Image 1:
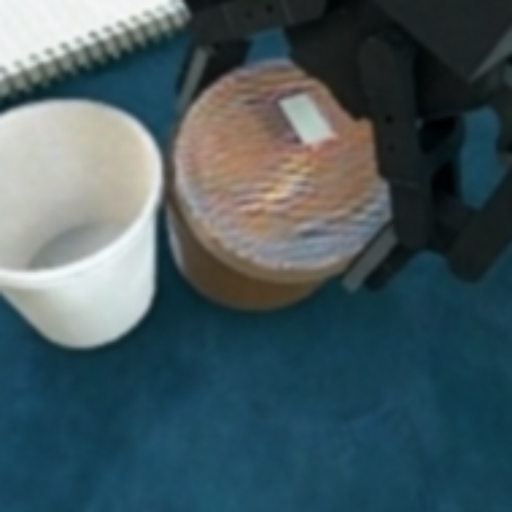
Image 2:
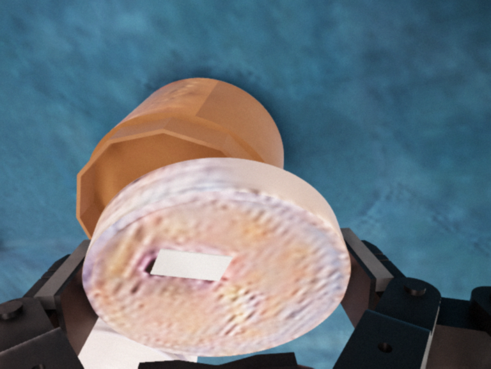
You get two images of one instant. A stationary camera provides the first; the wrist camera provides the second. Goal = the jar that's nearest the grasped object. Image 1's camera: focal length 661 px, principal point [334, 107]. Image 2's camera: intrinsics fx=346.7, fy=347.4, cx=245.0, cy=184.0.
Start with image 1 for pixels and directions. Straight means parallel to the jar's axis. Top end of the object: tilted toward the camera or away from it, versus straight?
Toward
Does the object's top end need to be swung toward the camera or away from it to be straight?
The top end needs to be swung away from the camera.
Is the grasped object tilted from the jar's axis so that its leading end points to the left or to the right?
Left
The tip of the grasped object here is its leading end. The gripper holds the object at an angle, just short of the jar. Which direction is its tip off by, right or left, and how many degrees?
Left, 3.0 degrees
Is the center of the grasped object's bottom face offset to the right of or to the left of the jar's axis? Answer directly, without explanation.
Right
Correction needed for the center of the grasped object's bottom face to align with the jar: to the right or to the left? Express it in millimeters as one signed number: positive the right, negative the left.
-11.3
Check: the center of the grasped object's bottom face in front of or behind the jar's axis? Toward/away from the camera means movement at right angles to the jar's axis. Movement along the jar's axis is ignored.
In front
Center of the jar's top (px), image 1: [262, 152]
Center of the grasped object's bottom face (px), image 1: [289, 172]
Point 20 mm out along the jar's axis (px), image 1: [263, 120]
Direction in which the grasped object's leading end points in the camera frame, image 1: [-0.16, 0.49, 0.86]
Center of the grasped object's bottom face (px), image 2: [220, 256]
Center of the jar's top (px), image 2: [174, 225]
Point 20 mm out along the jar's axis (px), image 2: [156, 263]
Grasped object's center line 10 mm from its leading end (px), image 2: [220, 280]
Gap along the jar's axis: 10.1 mm
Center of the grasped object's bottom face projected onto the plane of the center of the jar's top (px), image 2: [224, 238]
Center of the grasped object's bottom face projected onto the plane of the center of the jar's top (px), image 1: [288, 187]
